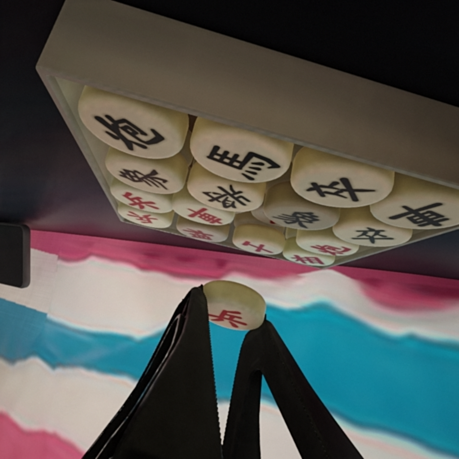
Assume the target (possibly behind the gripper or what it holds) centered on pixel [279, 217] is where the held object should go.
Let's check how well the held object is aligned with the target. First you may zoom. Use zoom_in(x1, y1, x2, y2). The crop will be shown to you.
zoom_in(120, 150, 360, 390)
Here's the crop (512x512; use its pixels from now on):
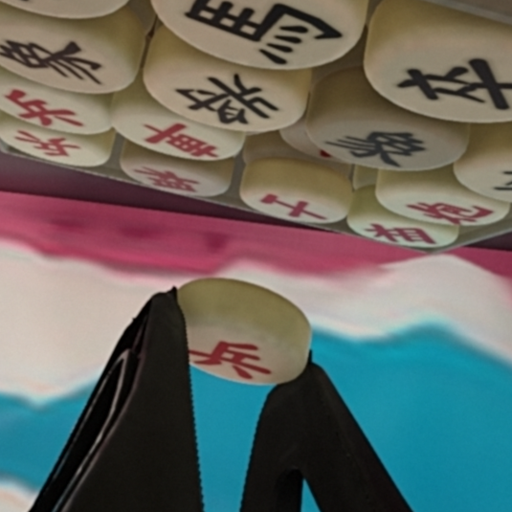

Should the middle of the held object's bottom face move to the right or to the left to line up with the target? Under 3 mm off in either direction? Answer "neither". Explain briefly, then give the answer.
Leading end at (243, 310), target at (339, 144)
Gap along the axis ≈ 38.1 mm
Pushed straight on, it lands at (280, 121)
Its miss has a component of 62.7 px to the left
Scale that way ≈ 4.9 px/mm
Offset = 62.7 / 4.9 = 12.8 mm
Final answer: Right

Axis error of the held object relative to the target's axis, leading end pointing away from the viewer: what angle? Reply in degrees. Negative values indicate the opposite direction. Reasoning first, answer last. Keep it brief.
If it were straight, the held object would be seen about 85° from end-on
It's seen about 65° from end-on
Its back end leans 85 - 65 = 20° toward the viewer, so its leading end points away from the viewer
Final answer: 20

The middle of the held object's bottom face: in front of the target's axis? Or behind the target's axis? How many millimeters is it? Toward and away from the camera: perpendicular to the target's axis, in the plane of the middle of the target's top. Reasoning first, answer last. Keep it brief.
Leading end at (243, 310), target at (339, 144)
Gap along the axis ≈ 38.1 mm
Pushed straight on, it lands at (280, 121)
Its miss has a component of 12.5 px toward the viewer
Scale that way ≈ 1.68 px/mm
Offset = 12.5 / 1.68 = 7.4 mm
Final answer: 7.4 mm in front

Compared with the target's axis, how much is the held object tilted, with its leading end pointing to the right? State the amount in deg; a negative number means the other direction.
3

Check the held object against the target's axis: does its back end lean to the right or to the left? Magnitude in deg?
3° left

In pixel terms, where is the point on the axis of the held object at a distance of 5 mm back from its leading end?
(236, 335)

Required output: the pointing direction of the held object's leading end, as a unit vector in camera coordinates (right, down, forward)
[0.25, -0.77, 0.59]

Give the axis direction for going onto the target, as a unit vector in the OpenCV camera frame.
[0.20, -0.94, 0.28]

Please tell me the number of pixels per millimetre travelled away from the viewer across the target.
1.6

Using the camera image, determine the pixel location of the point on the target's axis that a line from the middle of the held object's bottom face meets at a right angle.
(308, 327)
